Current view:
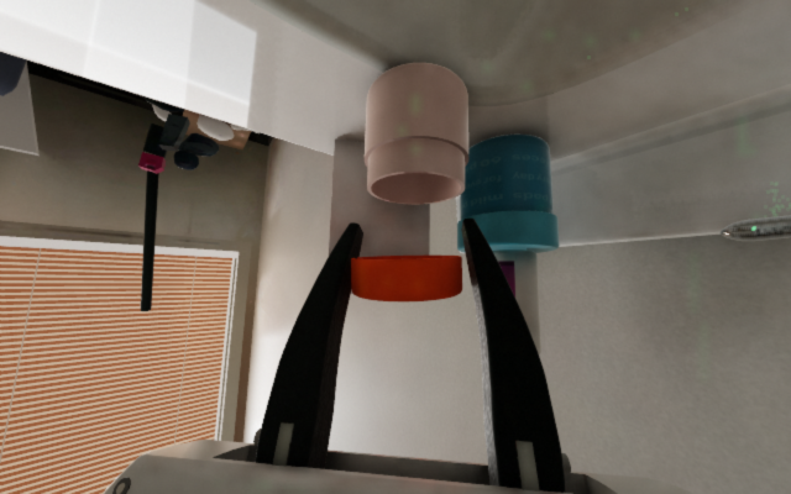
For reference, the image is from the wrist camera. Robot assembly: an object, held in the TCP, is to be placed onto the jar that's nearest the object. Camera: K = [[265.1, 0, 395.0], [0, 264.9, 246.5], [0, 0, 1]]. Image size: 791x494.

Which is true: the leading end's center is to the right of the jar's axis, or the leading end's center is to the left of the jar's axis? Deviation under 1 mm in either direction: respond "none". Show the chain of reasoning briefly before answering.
Leading end at (405, 256), jar at (415, 190)
Gap along the axis ≈ 34.9 mm
Pushed straight on, it lands at (407, 190)
Its miss has a component of 8.3 px to the left
Scale that way ≈ 1.91 px/mm
Offset = 8.3 / 1.91 = 4.3 mm
=> Left
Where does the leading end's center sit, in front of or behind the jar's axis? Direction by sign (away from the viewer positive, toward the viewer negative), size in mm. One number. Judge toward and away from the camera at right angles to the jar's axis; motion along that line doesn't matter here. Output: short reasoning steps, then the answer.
Leading end at (405, 256), jar at (415, 190)
Gap along the axis ≈ 34.9 mm
Pushed straight on, it lands at (407, 190)
Its miss has a component of 0.2 px toward the viewer
Scale that way ≈ 0.64 px/mm
Offset = 0.2 / 0.64 = 0.3 mm
=> -0.3
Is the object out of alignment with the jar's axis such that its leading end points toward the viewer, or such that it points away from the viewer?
Toward
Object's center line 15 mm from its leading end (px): (406, 286)
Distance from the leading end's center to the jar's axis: 4.4 mm
